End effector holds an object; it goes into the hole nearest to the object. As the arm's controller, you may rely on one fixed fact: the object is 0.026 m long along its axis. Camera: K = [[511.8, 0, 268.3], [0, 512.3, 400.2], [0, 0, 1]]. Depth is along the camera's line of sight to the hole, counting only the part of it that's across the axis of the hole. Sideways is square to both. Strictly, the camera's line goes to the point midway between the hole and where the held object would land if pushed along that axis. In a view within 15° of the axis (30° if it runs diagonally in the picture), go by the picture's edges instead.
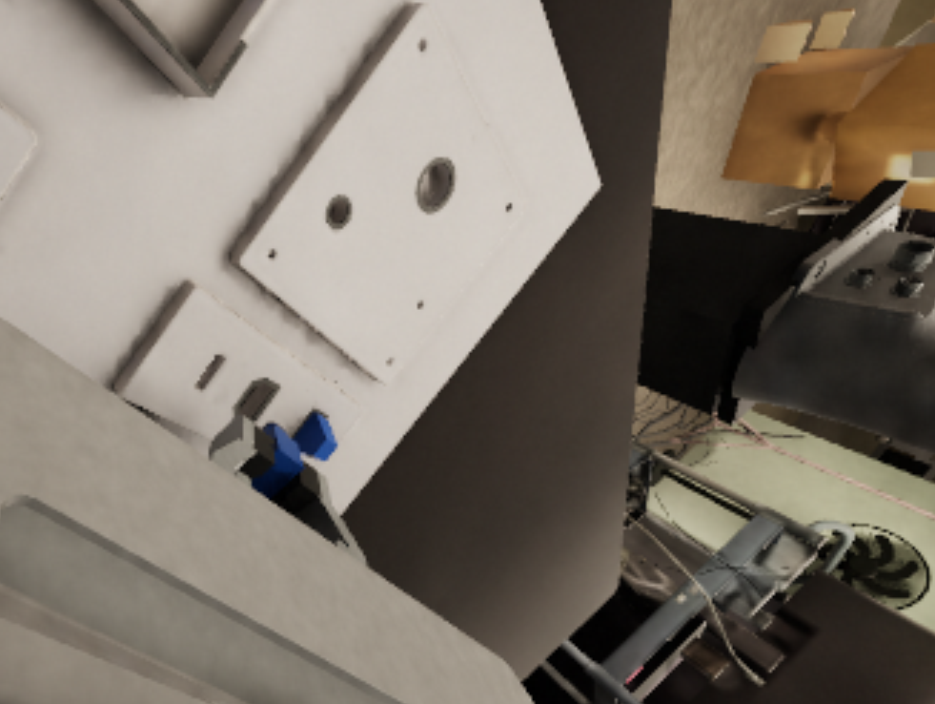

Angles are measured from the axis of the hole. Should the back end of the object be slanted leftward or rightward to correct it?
It should be slanted rightward.
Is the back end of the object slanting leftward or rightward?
It slants leftward.
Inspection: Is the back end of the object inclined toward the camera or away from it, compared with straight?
The back end is inclined 17.3° toward the camera.
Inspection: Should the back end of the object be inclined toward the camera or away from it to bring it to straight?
The back end should be inclined 17.3° away from the camera.
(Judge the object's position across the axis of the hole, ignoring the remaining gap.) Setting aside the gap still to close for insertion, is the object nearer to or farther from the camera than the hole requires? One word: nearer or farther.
nearer
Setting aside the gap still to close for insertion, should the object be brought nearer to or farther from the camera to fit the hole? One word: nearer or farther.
farther
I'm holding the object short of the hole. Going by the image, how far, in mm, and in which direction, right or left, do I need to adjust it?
7.8 mm, right
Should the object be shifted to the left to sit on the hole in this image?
No
